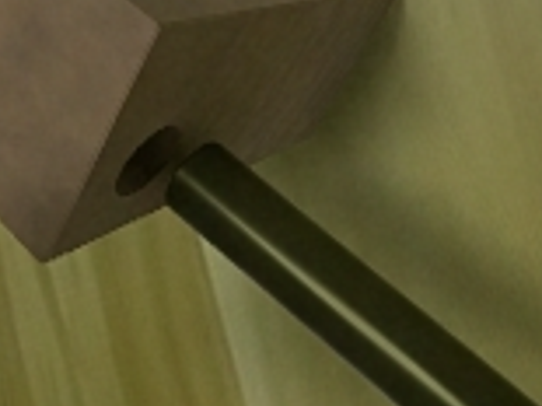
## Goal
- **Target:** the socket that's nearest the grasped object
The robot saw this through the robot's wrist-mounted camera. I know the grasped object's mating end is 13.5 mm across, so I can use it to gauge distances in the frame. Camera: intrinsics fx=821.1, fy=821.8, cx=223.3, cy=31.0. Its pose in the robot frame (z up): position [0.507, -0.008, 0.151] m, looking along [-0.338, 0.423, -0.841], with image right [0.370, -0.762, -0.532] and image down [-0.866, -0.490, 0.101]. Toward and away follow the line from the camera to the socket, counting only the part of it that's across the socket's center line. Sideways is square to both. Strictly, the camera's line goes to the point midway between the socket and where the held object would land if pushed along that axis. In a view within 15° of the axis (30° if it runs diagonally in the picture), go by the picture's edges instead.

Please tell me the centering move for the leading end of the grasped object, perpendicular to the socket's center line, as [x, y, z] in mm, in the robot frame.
[2.9, -0.3, 10.0]
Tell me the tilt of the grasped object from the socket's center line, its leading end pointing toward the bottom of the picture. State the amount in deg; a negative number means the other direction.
1
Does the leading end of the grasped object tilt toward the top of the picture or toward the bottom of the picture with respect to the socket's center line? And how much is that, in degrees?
1° down
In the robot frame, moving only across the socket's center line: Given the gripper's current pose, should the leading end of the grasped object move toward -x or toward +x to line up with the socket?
+x
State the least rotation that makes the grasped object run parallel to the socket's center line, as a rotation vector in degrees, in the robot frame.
[4, 0, -4]
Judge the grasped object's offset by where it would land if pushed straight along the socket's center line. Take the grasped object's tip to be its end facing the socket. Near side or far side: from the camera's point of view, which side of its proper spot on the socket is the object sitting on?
Far side
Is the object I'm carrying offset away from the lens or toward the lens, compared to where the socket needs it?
It's offset away from the lens.
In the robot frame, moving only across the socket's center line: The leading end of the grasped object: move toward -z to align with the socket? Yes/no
No
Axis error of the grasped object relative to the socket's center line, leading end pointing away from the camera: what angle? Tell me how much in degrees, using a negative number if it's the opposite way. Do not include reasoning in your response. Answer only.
5
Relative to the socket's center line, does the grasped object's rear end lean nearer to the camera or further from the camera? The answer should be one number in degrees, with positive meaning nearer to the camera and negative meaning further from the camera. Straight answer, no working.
5
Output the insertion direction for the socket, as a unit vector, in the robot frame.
[0.09, 1.00, 0.00]
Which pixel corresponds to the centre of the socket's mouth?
(148, 161)
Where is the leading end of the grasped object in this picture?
(191, 172)
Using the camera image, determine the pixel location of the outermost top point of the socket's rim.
(179, 126)
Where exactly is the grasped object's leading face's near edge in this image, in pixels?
(179, 160)
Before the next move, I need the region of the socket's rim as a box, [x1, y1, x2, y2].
[114, 124, 181, 197]
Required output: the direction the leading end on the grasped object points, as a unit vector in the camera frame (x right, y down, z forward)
[-0.72, -0.51, 0.47]
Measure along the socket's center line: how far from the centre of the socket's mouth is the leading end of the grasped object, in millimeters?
3.2 mm
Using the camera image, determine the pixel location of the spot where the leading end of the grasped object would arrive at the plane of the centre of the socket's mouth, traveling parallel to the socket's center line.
(178, 160)
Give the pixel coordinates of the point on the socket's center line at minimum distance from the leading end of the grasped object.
(163, 174)
